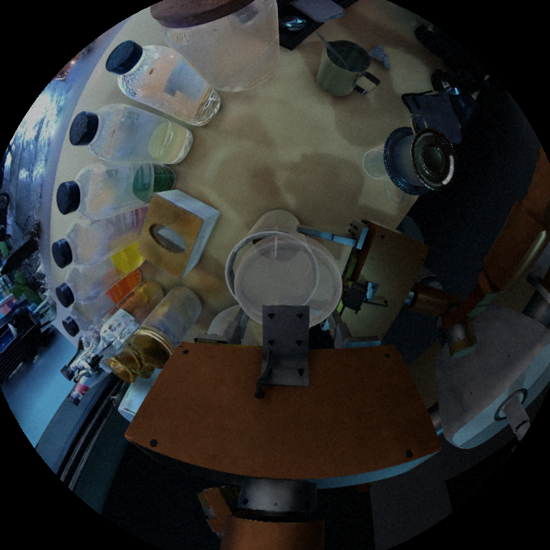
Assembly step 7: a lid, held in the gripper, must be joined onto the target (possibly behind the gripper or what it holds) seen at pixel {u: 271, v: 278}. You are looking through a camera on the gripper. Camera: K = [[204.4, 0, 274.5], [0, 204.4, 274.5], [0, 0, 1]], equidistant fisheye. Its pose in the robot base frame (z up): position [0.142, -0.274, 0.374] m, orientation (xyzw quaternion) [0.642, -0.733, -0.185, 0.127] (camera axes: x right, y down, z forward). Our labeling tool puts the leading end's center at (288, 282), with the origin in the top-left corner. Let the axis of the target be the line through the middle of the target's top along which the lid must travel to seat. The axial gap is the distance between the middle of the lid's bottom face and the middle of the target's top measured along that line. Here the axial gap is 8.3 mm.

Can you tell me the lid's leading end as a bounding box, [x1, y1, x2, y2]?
[238, 233, 338, 320]

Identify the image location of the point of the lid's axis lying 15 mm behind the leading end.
(287, 291)

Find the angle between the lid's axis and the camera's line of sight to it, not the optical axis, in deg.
32°

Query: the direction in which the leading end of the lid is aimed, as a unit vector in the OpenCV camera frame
[0.08, -0.51, 0.86]

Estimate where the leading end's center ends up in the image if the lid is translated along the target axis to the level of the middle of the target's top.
(288, 278)

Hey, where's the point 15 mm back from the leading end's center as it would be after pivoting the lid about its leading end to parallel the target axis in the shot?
(288, 290)

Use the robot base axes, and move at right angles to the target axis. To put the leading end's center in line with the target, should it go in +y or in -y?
+y

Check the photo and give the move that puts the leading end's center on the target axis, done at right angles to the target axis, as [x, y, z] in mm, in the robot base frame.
[1.8, 16.4, 0.0]

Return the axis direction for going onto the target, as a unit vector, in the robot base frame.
[0.00, 0.00, -1.00]

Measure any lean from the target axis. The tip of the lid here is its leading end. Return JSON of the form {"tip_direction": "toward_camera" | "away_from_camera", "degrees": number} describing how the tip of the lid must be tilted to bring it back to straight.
{"tip_direction": "away_from_camera", "degrees": 5}

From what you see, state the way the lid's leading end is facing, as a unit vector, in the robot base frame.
[0.08, -0.04, -1.00]

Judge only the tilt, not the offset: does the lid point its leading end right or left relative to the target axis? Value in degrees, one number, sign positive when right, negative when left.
1

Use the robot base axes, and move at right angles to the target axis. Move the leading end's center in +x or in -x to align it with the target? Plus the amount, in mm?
+x, 1.8 mm

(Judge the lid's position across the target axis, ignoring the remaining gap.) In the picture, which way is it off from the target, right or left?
right

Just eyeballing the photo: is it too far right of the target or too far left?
It's too far right.

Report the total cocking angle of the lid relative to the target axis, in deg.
5°
